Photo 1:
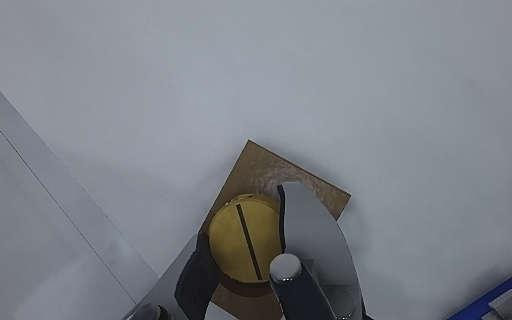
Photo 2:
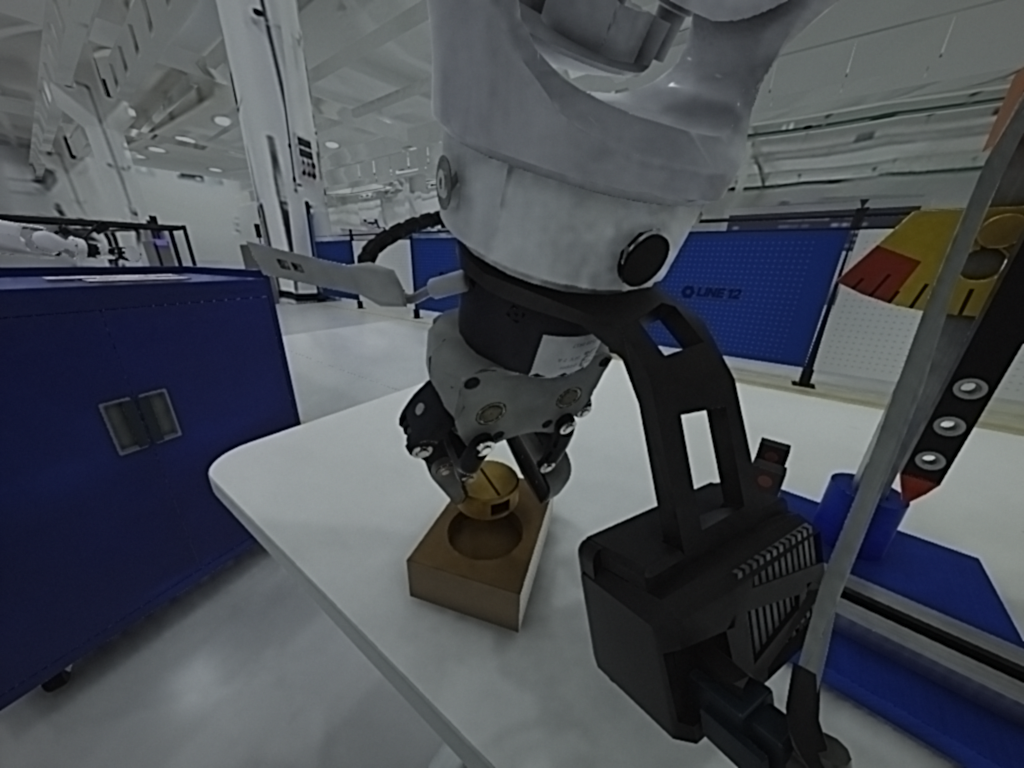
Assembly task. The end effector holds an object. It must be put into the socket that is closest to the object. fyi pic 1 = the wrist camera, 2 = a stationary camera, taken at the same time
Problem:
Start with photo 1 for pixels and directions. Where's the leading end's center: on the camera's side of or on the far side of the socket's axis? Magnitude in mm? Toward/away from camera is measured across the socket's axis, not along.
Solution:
17.7 mm to the camera's side

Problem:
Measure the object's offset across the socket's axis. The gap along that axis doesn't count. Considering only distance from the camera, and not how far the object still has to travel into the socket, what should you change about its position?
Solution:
Move it farther from the camera

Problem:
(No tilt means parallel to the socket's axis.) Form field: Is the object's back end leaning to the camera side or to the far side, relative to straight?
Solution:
The back end leans 3° to the far side.

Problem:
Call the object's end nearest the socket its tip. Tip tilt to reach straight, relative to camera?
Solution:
3° away from the camera.
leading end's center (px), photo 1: (253, 230)
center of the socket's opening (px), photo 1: (249, 256)
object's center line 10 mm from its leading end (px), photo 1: (250, 237)
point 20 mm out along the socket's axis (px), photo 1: (243, 273)
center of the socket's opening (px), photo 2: (485, 529)
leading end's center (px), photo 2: (487, 497)
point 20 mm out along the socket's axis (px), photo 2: (485, 502)
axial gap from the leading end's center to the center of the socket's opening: 8.7 mm
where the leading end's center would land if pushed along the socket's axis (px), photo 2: (487, 508)
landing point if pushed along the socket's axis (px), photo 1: (255, 225)

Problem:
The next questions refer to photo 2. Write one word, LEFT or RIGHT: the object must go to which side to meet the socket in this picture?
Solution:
LEFT

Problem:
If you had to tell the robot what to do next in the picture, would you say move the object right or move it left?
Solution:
I'd say move it left.

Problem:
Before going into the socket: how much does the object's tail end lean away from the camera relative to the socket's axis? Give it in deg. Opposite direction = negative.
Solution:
-3

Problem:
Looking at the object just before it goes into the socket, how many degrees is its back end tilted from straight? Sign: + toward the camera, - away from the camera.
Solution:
+3°
